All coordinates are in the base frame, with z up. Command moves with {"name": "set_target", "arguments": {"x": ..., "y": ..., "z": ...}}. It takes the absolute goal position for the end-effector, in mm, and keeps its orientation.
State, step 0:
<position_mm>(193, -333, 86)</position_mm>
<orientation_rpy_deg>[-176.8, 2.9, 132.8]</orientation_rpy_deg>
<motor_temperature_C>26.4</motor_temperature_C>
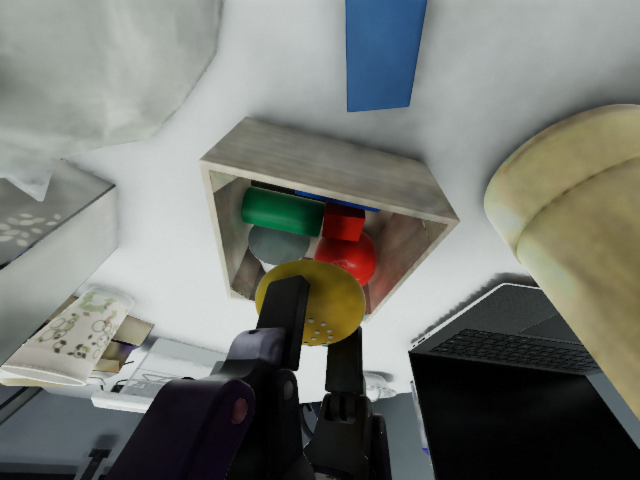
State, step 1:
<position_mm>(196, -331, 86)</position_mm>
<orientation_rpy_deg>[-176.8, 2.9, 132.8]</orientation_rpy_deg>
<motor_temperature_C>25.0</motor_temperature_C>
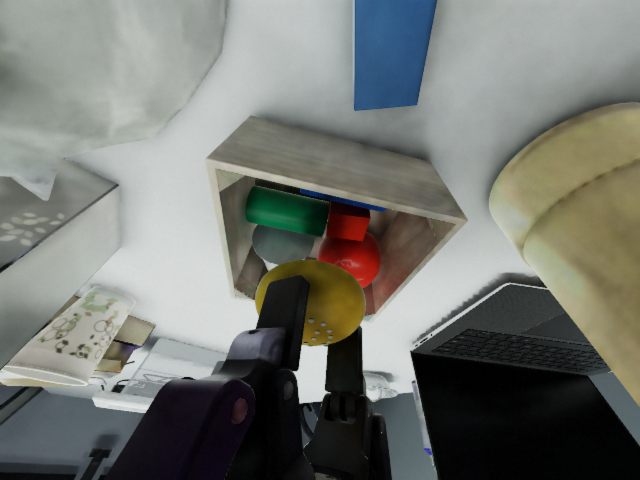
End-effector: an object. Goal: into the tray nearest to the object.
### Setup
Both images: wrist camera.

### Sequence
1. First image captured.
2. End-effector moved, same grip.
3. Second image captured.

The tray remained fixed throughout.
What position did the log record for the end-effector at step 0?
(193, -333, 86)

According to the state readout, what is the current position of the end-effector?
(196, -331, 86)

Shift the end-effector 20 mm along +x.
{"name": "set_target", "arguments": {"x": 216, "y": -331, "z": 86}}
